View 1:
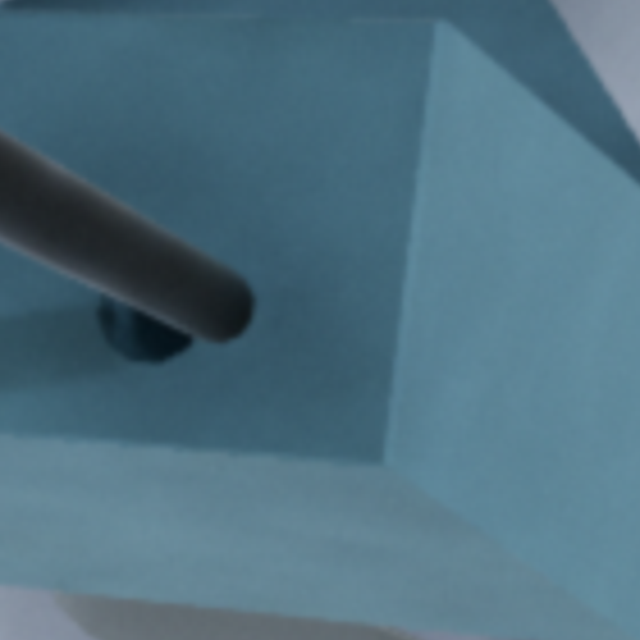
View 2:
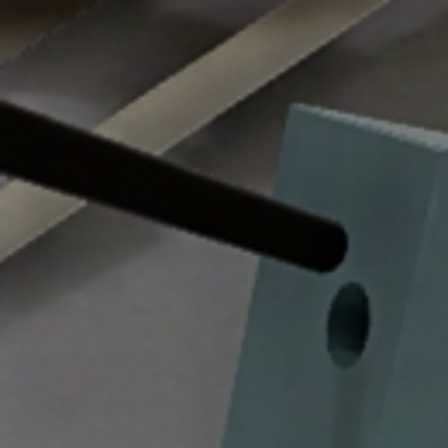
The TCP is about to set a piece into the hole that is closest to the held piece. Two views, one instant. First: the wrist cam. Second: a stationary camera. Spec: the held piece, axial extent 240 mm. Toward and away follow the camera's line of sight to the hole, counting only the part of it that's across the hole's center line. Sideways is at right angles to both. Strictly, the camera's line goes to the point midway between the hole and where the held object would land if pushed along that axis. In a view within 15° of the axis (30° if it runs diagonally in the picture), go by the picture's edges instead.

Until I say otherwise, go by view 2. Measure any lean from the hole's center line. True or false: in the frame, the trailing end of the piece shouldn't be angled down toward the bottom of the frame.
False
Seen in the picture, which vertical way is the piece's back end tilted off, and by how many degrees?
Up, 8°
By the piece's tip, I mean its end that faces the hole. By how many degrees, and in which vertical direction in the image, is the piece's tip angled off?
8° down
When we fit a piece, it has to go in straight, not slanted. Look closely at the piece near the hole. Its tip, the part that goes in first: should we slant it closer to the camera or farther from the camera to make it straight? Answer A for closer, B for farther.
A
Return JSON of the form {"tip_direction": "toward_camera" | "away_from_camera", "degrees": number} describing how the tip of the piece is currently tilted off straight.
{"tip_direction": "away_from_camera", "degrees": 9}
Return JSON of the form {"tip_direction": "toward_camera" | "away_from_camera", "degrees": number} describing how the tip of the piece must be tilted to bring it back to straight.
{"tip_direction": "toward_camera", "degrees": 9}
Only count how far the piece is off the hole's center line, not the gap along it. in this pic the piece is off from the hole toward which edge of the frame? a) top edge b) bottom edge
a
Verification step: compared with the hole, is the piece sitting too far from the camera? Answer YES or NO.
NO
